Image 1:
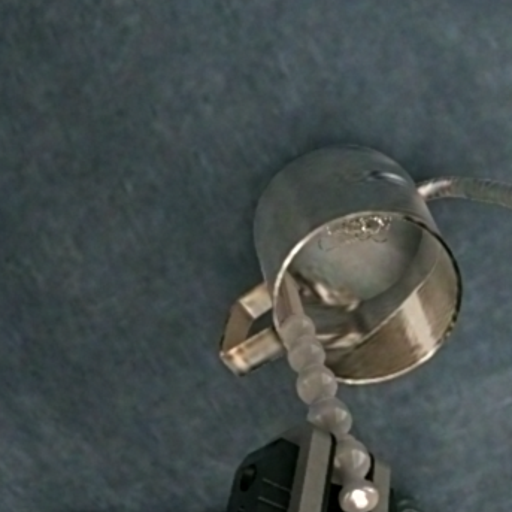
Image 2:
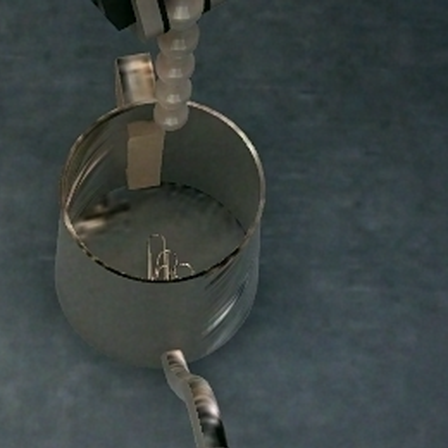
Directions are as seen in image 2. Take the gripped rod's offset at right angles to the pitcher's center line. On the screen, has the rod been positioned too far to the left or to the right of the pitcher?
It has been positioned too far to the right.

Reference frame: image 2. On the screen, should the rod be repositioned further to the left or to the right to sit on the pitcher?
It should be repositioned further to the left.

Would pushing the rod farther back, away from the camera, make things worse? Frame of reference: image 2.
Yes

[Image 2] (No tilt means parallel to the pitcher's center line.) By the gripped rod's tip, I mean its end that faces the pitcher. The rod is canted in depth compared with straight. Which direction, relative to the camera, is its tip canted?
Away from the camera

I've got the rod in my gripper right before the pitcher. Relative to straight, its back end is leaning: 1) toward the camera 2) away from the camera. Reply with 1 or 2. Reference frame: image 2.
1
